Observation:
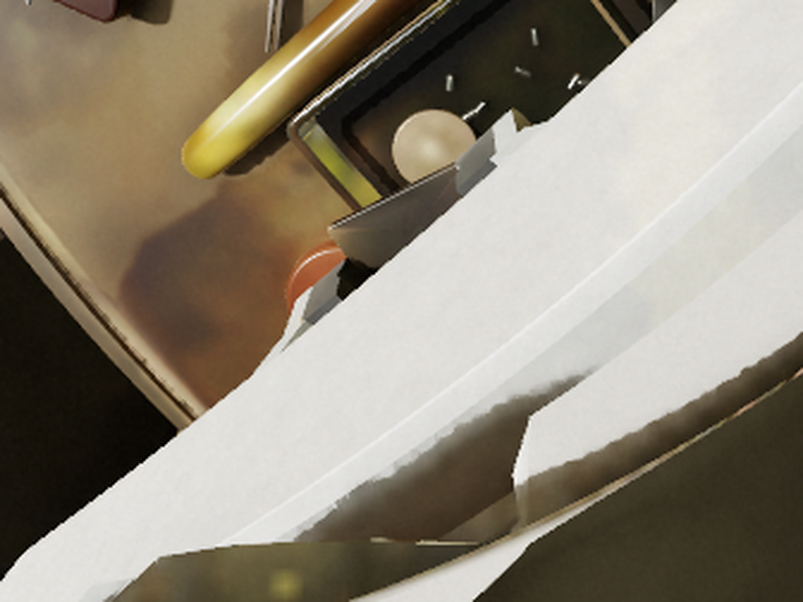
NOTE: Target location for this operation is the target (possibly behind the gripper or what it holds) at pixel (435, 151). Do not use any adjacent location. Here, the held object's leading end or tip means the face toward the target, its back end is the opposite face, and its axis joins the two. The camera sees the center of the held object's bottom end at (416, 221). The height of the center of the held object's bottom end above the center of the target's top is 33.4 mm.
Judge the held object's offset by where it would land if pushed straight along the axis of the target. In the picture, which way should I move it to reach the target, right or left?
right

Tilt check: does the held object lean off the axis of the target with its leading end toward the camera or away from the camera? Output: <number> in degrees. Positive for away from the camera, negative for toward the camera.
0

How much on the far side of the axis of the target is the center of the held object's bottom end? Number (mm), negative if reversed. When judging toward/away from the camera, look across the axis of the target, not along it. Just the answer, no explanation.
3

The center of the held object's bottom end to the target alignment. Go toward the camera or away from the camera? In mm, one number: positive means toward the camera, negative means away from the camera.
3

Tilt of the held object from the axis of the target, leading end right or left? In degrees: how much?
Left, 1 degree

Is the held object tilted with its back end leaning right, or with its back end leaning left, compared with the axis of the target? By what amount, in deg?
Right, 1 degree
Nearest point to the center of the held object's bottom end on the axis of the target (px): (430, 209)
